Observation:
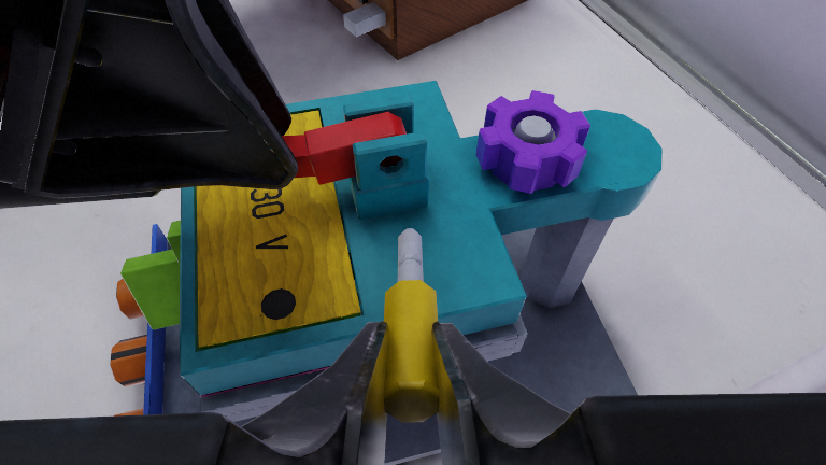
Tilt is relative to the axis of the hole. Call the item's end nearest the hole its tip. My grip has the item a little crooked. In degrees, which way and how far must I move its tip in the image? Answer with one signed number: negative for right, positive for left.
8.3°
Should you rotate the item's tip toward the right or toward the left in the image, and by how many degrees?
Toward the left, 8.3°
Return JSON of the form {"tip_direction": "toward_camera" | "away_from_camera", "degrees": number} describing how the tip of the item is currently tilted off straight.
{"tip_direction": "away_from_camera", "degrees": 22.5}
